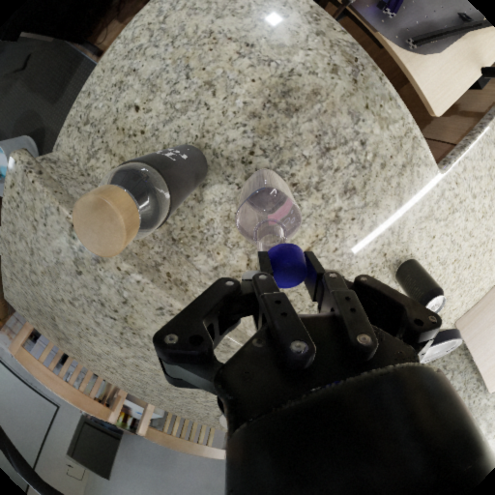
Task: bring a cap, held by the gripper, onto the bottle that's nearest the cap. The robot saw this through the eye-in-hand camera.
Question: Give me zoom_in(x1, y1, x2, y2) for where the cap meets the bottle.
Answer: zoom_in(230, 210, 330, 310)
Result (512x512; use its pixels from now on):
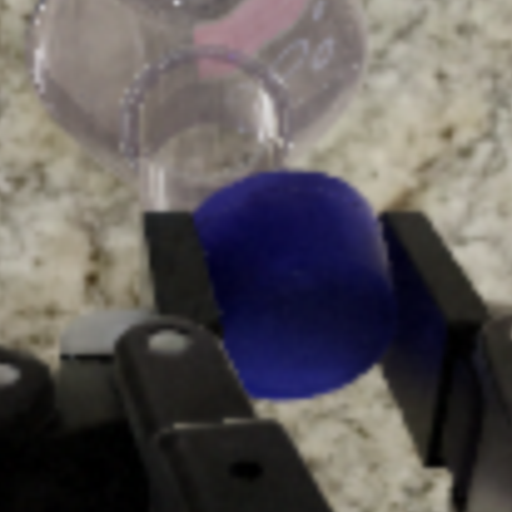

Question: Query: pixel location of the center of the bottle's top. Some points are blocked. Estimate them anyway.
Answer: x=212, y=181

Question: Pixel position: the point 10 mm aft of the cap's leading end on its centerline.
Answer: x=288, y=294

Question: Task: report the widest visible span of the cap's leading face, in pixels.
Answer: 203

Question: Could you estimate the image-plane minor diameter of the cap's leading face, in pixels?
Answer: 142

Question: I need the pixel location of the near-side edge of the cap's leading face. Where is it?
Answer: x=270, y=169

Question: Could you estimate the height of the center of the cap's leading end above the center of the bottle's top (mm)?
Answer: 25.4

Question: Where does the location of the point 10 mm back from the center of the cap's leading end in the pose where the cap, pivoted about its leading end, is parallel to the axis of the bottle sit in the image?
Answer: x=286, y=282

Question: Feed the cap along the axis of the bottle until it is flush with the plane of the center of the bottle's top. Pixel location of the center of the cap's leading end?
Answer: x=263, y=163

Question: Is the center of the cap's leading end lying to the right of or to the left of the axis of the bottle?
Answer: right

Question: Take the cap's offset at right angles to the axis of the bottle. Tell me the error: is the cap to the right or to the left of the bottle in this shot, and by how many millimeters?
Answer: To the right, 8.9 millimeters

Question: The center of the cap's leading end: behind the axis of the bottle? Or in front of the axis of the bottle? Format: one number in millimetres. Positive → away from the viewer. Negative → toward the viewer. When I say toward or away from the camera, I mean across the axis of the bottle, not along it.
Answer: -2.0

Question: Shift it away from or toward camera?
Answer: Away

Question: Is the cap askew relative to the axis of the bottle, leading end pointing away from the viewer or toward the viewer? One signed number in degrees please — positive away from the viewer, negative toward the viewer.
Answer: -13

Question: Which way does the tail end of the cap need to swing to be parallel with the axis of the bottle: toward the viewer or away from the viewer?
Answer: toward
